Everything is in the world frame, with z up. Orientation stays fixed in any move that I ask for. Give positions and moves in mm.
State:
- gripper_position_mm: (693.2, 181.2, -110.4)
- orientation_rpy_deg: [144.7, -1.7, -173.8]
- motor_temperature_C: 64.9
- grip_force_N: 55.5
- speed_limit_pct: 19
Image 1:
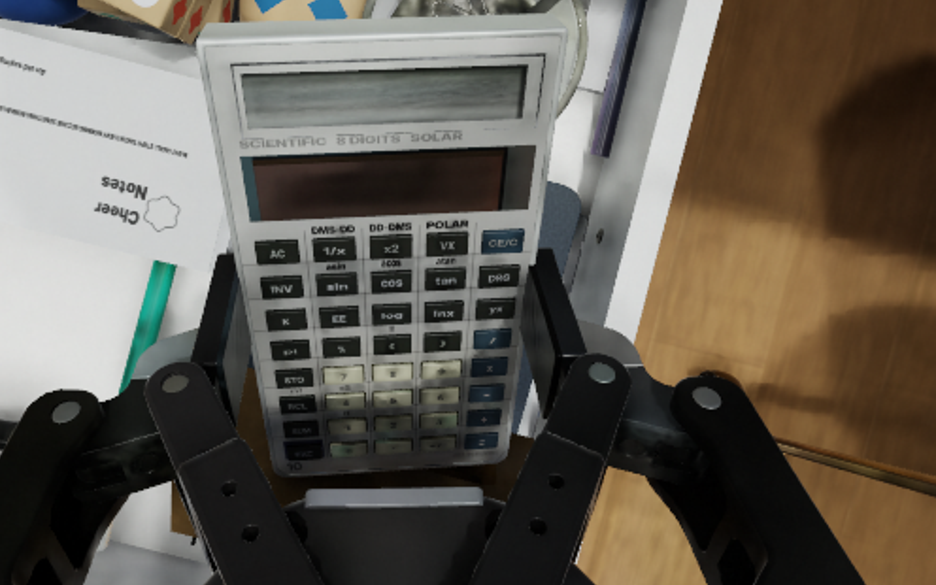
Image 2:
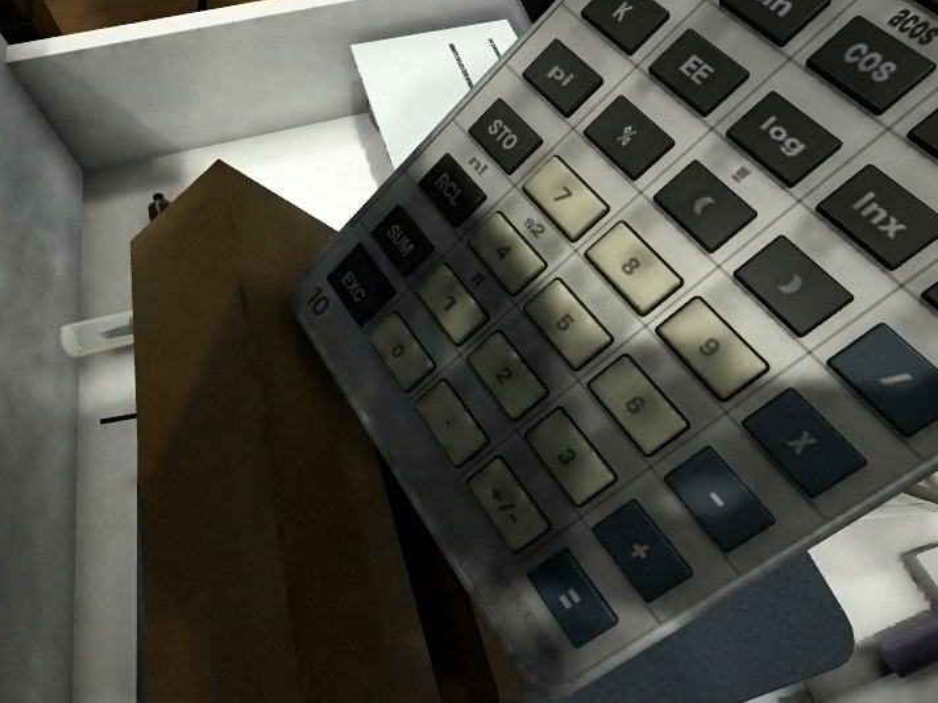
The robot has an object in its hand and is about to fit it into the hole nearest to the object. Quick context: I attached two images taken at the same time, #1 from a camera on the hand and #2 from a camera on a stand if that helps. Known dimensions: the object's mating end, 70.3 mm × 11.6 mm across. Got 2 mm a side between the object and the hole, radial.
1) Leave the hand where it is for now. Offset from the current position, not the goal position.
(0.0, 0.0, 0.0)
